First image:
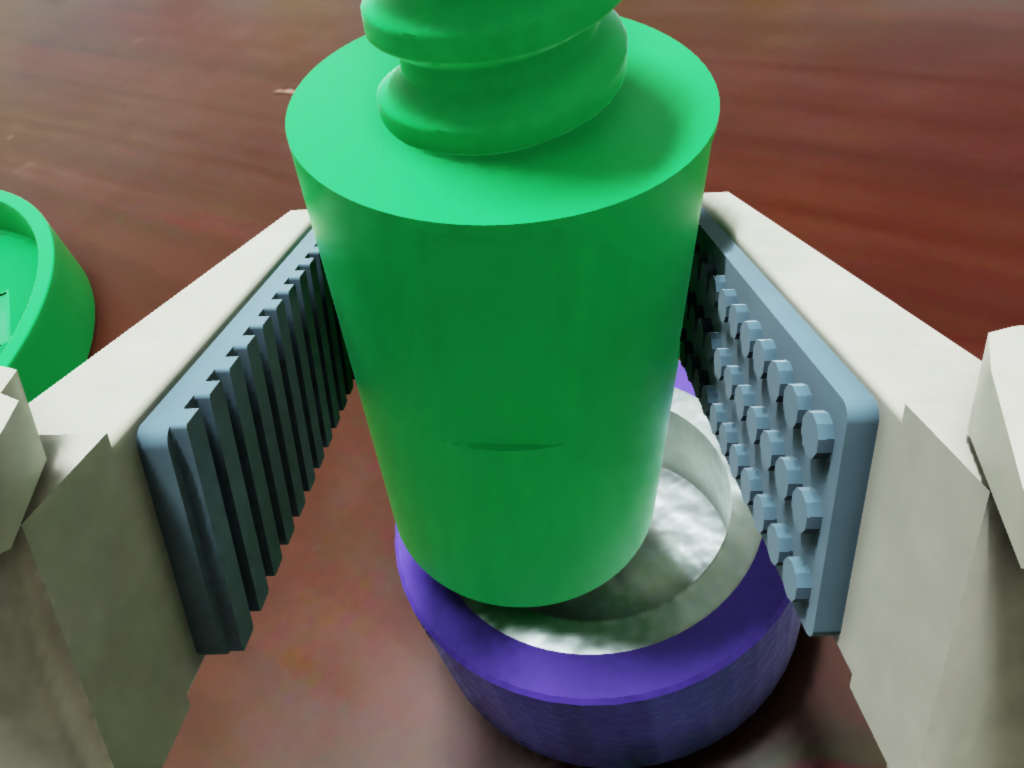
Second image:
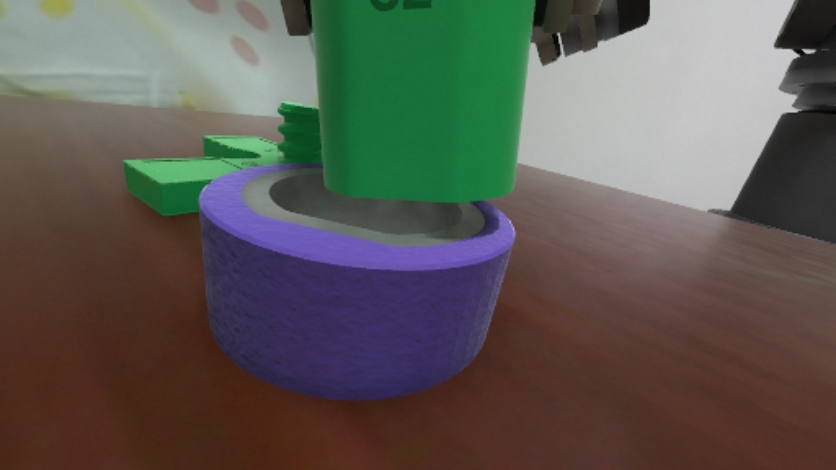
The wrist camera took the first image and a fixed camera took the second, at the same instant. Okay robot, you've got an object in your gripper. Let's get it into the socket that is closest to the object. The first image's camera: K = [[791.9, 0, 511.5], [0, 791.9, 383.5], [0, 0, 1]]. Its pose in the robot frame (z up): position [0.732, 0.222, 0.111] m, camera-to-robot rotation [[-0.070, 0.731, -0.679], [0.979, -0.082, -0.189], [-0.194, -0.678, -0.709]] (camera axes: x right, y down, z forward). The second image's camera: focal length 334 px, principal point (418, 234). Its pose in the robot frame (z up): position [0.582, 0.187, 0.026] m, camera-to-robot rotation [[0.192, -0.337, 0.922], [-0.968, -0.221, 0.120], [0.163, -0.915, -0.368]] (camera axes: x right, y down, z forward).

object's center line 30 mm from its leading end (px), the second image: (422, 31)
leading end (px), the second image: (419, 181)
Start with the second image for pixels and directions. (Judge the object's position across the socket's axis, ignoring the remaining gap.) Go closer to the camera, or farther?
Farther.
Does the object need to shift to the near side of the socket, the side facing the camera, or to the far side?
far
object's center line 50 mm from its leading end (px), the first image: (508, 234)
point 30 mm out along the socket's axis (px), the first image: (566, 370)
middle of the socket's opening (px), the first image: (593, 496)
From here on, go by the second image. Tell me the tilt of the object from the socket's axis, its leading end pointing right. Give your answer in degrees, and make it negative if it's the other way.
8.4
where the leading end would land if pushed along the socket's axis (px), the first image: (529, 505)
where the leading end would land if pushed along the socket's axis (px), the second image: (415, 205)
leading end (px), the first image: (523, 485)
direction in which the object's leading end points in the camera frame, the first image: [0.04, 0.67, 0.74]
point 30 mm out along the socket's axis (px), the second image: (387, 55)
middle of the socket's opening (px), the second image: (370, 196)
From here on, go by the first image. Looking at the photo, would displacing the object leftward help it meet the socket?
No
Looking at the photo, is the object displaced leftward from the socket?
Yes
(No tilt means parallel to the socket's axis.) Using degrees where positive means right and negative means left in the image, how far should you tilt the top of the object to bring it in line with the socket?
-8.3°
